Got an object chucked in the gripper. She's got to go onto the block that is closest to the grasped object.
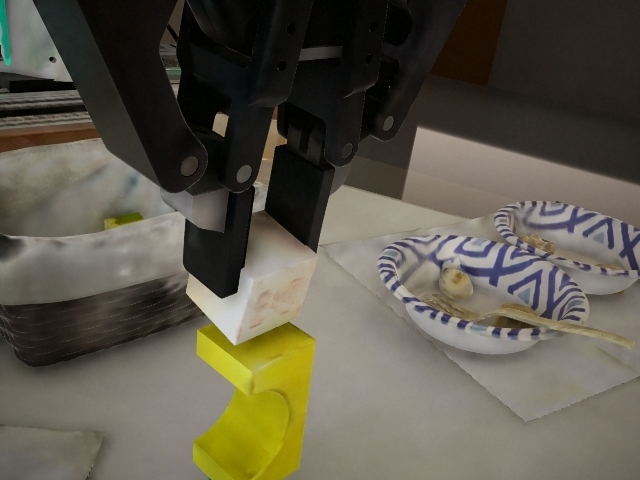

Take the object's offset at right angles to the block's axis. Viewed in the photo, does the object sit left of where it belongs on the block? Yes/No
Yes

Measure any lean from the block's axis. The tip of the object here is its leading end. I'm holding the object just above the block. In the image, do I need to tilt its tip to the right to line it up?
Yes

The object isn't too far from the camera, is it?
Yes, it is.

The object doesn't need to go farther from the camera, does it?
No, it doesn't.

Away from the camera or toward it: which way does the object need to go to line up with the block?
toward

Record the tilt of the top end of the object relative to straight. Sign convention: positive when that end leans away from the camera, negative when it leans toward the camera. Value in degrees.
-10°
